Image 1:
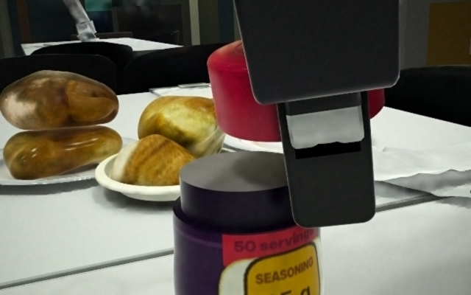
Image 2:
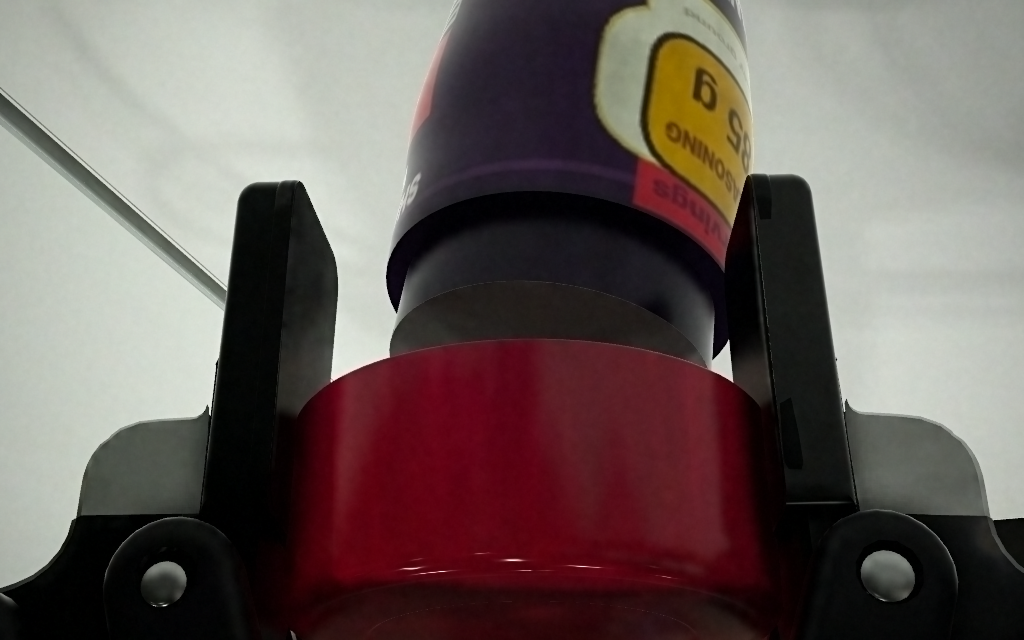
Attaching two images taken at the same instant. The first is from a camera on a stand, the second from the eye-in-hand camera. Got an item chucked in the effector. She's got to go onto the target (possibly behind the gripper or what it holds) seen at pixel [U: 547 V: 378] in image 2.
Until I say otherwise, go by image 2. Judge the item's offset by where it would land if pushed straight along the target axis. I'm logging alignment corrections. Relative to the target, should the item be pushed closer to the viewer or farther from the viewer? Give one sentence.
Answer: It should be pushed farther from the viewer.

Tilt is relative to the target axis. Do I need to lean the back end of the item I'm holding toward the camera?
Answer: Yes.

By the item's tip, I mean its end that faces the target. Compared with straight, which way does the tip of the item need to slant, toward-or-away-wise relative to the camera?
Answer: Away from the camera

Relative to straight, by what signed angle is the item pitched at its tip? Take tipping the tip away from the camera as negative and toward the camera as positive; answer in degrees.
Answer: +6°

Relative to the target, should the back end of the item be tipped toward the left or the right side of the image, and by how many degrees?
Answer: Toward the left side, 8 degrees

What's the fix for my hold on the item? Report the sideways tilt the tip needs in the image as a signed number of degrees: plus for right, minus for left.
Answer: 8°

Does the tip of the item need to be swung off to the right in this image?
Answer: Yes.
